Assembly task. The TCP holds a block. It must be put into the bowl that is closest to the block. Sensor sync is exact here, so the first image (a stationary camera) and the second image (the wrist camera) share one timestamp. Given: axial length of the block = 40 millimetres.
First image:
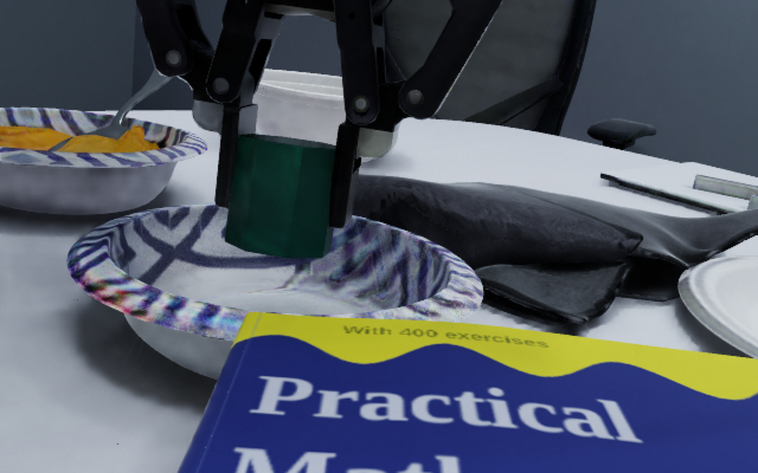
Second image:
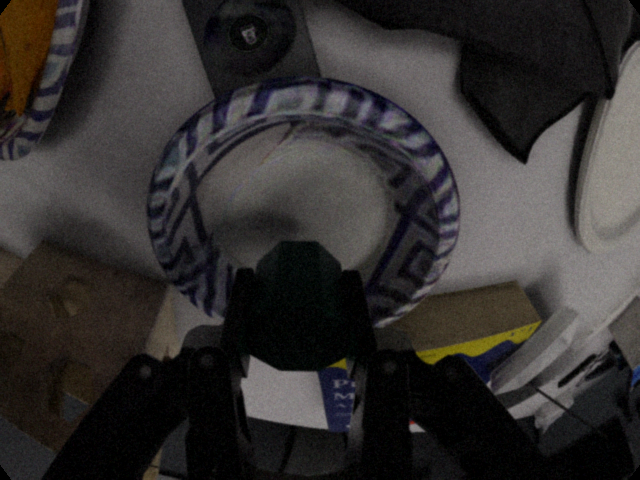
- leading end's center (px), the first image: [278, 246]
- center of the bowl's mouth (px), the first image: [284, 250]
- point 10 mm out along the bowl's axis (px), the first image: [286, 225]
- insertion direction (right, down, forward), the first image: [-0.13, 0.95, 0.28]
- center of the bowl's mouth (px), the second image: [301, 261]
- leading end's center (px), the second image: [298, 275]
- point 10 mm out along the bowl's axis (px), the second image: [301, 277]
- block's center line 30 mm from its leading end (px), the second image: [297, 324]
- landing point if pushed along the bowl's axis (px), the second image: [299, 271]
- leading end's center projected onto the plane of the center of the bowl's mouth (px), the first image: [277, 254]
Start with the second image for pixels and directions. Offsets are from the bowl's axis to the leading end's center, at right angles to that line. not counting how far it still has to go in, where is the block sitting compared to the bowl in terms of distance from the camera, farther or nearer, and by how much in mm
farther, 5.9 mm
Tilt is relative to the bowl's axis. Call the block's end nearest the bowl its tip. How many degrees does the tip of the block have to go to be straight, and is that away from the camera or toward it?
8°, toward the camera
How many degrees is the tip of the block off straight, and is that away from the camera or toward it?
8°, away from the camera
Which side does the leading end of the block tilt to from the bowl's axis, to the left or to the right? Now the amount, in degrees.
0°
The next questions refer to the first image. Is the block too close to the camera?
Yes.
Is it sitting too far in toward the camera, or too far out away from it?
Too far in toward the camera
